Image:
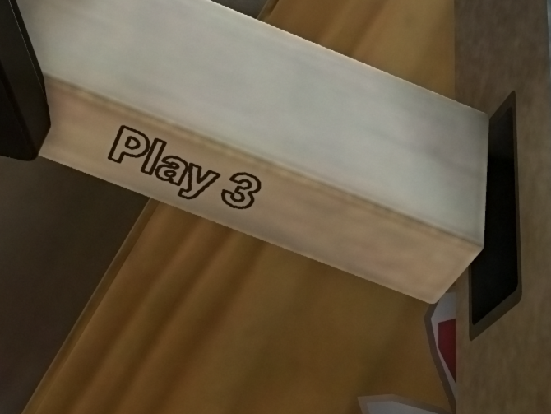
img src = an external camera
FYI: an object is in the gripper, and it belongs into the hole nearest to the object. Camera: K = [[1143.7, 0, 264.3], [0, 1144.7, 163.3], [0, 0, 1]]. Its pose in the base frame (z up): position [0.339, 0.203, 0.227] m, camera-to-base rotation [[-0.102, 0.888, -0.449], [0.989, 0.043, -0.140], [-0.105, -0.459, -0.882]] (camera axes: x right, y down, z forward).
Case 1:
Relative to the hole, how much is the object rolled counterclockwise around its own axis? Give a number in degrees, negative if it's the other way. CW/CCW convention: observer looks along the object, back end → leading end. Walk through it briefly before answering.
Across its leading end, its midline runs from [439, 237] to [489, 177]
Matched to the hole, that would run from [441, 226] to [487, 188]
So it's rolled about 15° counterclockwise
Final answer: 15
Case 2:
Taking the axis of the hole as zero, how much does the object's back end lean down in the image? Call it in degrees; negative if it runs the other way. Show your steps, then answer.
Leading end at [463, 208]
50 mm back along its center line: [112, 69]
If it were straight, that would be at [90, 149]
The difference has a component of 82.5 px up in the image
At about 7.86 px/mm, that's 82.5 / 7.86 = 10.5 mm
Its back end leans asin(10.5 / 50) = 12° that way, so its leading end points down in the image
Final answer: -12
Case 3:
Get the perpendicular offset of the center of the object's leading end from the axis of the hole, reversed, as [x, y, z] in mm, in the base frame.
[-0.8, -0.8, -2.5]
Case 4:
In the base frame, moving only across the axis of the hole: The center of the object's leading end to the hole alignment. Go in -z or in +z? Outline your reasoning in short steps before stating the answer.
Move down in the image ≈ 0.4 mm, along [0.90, -0.11, -0.43]
Move away from the camera ≈ 2.7 mm, along [-0.44, -0.29, -0.85]
z: 0.4 × -0.43 + 2.7 × -0.85 = -2.5 mm
Final answer: -z
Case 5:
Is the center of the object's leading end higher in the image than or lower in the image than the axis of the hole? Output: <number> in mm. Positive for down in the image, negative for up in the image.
-0.4
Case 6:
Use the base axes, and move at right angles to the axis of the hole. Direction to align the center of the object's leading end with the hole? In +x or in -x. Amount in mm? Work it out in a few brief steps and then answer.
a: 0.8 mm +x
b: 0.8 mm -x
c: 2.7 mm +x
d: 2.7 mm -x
Move down in the image ≈ 0.4 mm, along [0.90, -0.11, -0.43]
Move away from the camera ≈ 2.7 mm, along [-0.44, -0.29, -0.85]
x: 0.4 × 0.9 + 2.7 × -0.44 = -0.8 mm
Final answer: b
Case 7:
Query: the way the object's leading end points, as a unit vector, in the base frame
[0.16, 0.91, -0.39]
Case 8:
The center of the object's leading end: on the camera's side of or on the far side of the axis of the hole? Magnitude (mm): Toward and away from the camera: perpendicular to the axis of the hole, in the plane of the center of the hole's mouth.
2.7 mm to the camera's side
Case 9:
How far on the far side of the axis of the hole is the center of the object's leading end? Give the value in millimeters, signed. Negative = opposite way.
-2.7
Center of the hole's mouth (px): [492, 216]
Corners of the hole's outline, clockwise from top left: [512, 103], [518, 288], [472, 327], [469, 155]
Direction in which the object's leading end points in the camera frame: [0.92, 0.36, 0.15]
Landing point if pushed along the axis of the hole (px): [499, 213]
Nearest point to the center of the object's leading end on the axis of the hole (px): [456, 210]
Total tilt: 12 deg
